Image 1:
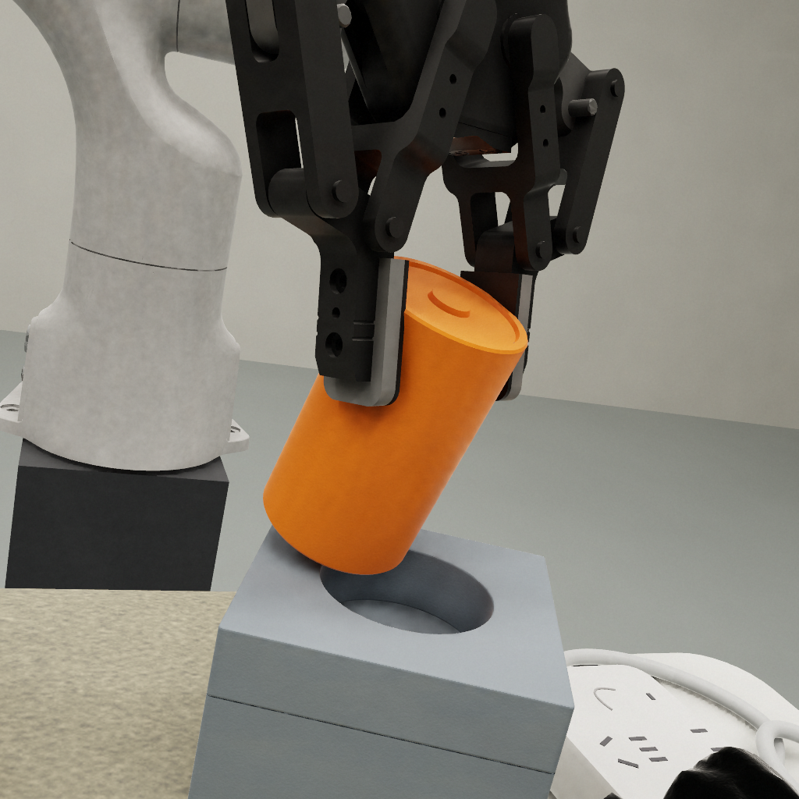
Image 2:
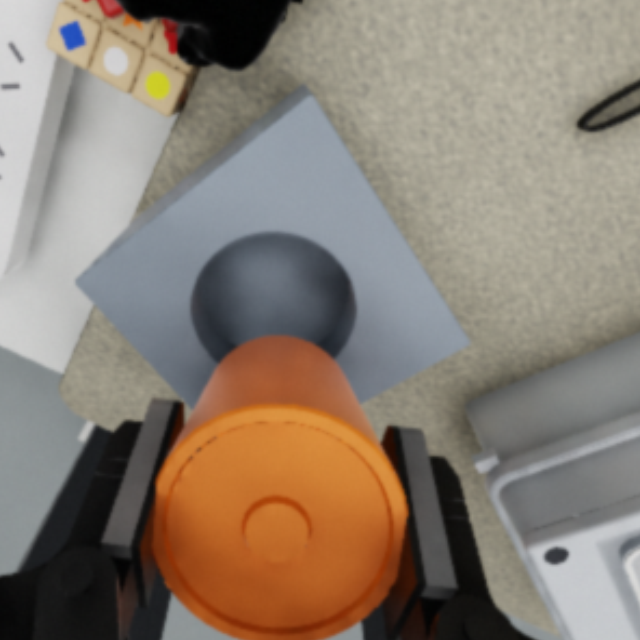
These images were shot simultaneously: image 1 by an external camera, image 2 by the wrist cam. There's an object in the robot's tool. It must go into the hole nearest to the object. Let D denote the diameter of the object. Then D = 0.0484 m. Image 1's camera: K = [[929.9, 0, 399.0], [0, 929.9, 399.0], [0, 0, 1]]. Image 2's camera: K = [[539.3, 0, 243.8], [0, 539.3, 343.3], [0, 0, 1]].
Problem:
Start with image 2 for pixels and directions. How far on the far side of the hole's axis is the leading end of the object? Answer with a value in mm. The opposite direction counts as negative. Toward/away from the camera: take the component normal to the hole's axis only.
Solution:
30.1
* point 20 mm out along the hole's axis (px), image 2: [270, 341]
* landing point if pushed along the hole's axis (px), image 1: [330, 545]
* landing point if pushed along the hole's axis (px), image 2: [278, 392]
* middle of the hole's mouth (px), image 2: [272, 313]
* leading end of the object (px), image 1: [335, 520]
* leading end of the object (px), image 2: [278, 407]
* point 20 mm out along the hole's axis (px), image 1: [421, 524]
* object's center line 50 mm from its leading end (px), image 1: [403, 391]
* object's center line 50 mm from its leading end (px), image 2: [277, 466]
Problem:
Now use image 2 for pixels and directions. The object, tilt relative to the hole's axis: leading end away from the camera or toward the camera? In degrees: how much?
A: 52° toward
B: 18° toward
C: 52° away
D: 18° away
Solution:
D
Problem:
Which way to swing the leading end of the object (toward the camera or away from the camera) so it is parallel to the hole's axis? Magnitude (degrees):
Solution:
toward, 18°
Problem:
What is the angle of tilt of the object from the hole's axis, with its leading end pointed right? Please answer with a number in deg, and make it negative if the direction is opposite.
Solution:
0
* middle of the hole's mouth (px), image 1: [407, 585]
